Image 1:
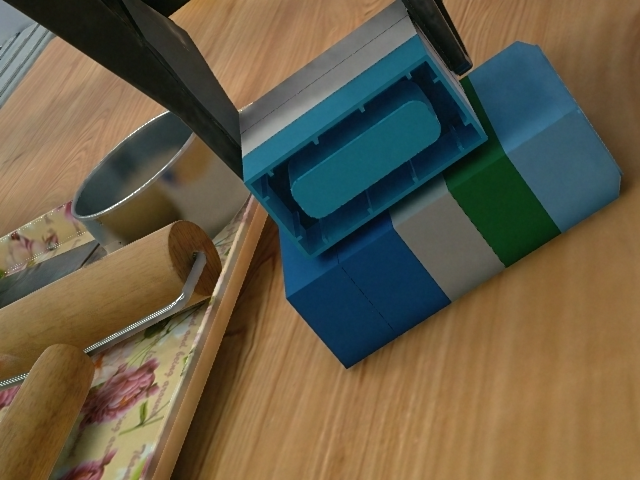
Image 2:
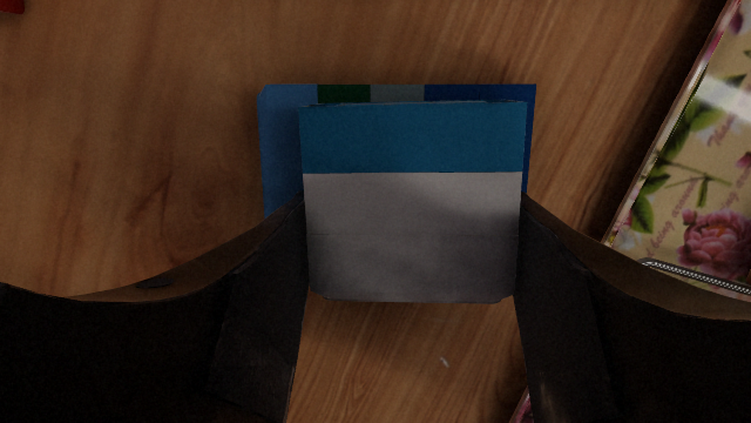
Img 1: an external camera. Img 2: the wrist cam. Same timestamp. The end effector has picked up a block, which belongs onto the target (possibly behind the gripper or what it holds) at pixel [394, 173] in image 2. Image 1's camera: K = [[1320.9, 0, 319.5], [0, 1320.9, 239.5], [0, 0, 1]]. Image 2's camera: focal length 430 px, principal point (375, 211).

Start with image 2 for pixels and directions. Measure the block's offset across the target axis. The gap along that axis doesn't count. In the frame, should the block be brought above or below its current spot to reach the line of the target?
Above
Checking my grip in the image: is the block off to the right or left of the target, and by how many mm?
Right, 6.3 mm
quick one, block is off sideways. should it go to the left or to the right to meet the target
to the left
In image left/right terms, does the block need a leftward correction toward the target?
Yes
